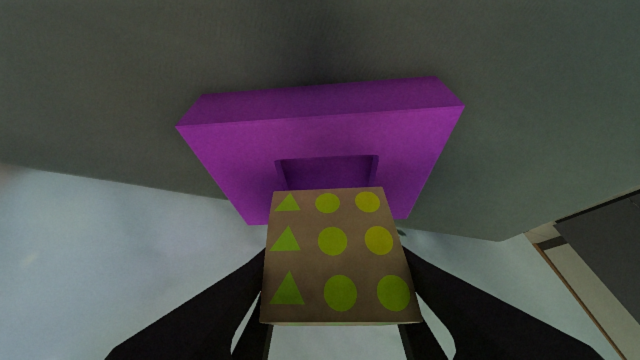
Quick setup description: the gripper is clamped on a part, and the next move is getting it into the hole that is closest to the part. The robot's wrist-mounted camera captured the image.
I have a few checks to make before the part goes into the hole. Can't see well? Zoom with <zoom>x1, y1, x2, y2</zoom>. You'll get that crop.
<zoom>210, 40, 520, 350</zoom>
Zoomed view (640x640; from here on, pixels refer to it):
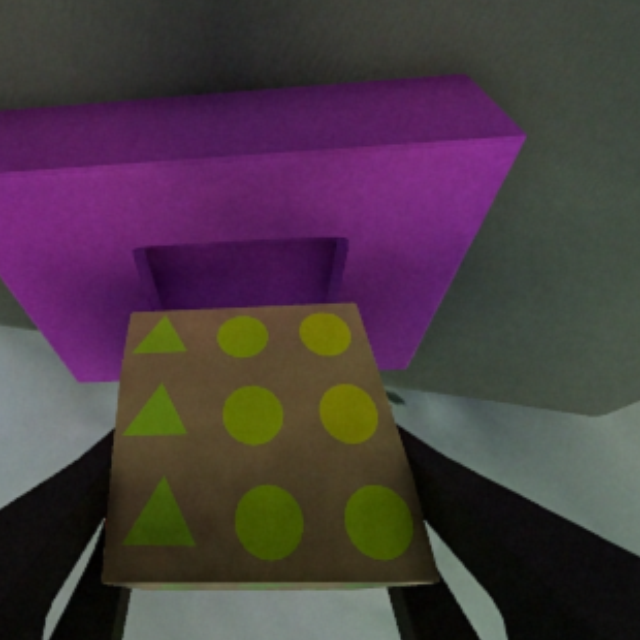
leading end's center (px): (246,360)
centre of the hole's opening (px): (243,309)
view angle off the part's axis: 62°
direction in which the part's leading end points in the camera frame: [0.00, -0.79, 0.61]
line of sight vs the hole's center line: 52°
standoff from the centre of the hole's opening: 19.7 mm
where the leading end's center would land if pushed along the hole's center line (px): (244,309)
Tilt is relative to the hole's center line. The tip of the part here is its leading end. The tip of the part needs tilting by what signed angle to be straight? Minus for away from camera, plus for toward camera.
-3°
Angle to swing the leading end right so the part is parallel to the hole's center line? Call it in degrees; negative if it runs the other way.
0
